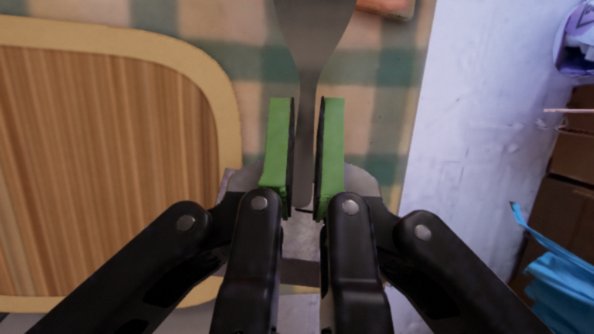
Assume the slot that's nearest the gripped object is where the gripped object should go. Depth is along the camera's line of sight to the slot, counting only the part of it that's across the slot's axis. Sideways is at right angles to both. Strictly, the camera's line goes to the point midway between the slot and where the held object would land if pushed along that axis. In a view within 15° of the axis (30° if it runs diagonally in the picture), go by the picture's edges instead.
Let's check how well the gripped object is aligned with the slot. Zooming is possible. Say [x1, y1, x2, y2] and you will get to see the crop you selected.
[250, 140, 350, 240]
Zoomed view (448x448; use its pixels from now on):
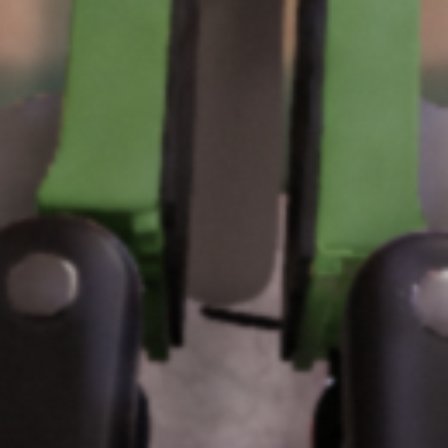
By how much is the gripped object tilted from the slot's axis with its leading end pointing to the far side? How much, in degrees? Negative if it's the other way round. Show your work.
Leading end at (218, 304)
50 mm back along its center line: (231, 125)
If it were straight, that would be at (318, 79)
The difference has a component of 67.4 px to the near side
At about 5.78 px/mm, that's 67.4 / 5.78 = 11.7 mm
Its back end leans asin(11.7 / 50) = 14° that way, so its leading end points to the far side
Answer: 14
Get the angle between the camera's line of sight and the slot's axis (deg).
36 degrees
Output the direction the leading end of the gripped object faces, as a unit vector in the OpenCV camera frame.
[-0.03, 0.55, 0.84]
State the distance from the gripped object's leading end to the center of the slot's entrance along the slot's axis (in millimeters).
3.2 mm
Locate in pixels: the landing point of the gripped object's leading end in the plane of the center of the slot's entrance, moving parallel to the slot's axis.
(213, 315)
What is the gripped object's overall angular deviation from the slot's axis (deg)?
16 degrees
